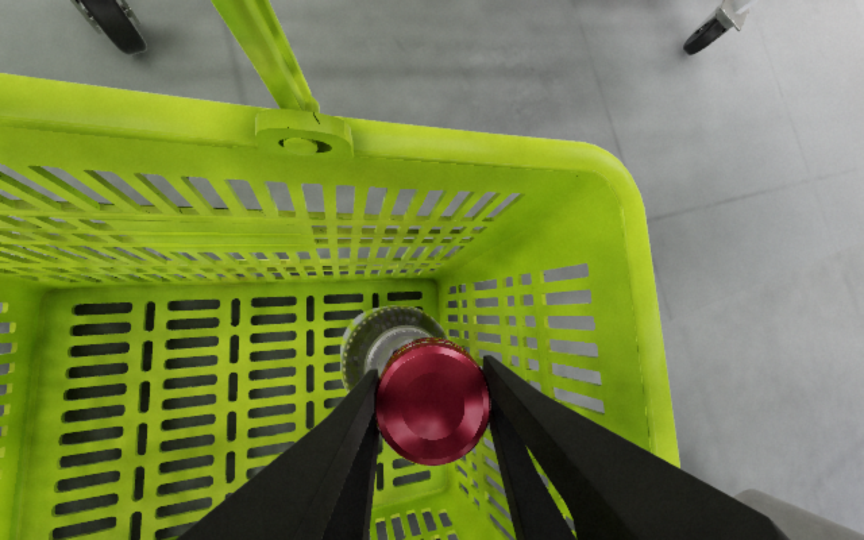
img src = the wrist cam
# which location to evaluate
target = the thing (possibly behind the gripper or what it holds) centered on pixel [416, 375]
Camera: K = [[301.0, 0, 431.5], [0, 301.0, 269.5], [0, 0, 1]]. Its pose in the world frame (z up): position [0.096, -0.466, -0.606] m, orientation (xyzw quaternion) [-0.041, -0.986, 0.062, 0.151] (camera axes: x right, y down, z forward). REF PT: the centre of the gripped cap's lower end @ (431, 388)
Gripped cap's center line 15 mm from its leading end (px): (432, 401)
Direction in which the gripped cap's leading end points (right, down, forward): [-0.04, 0.12, 0.99]
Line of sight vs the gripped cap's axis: 15°
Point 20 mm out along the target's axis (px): (428, 385)
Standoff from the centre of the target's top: 0.0233 m
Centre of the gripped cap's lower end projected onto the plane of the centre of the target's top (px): (416, 376)
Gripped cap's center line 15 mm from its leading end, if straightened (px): (444, 399)
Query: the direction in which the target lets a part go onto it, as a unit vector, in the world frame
[0.00, 0.00, -1.00]
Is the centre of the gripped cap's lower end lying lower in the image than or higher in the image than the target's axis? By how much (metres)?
0.0004 m lower
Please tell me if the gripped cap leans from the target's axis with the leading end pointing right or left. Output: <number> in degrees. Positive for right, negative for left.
15
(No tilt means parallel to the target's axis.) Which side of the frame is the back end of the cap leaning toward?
Left
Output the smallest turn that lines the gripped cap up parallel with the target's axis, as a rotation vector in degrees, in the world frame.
[-1, -15, 0]
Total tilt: 15°
